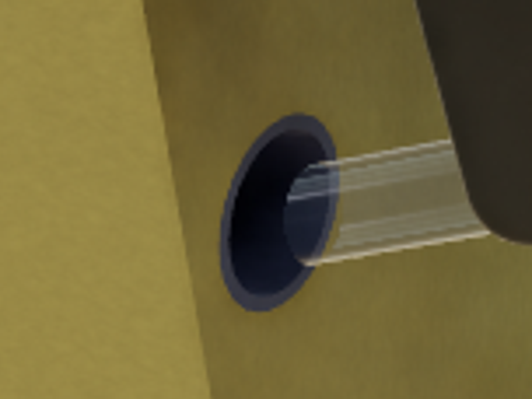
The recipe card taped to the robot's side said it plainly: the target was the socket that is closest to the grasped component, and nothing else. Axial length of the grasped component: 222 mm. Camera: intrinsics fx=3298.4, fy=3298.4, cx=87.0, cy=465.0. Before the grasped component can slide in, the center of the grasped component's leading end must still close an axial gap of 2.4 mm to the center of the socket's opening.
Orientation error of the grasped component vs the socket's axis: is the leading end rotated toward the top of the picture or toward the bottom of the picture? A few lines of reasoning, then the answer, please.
Leading end at (313,214)
10 mm back along its center line: (451,189)
If it were straight, that would be at (451,228)
The difference has a component of 39.1 px toward the top of the picture
At about 15.58 px/mm, that's 39.1 / 15.58 = 2.5 mm
Its back end leans asin(2.5 / 10) = 14° that way, so its leading end points toward the bottom of the picture
So: down

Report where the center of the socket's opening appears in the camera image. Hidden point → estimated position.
(280,212)

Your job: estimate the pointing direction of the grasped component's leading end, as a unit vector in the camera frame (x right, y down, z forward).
[-0.85, 0.12, 0.52]

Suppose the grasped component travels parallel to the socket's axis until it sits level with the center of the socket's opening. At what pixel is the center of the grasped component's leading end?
(281,210)

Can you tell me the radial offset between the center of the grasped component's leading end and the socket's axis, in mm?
0.2
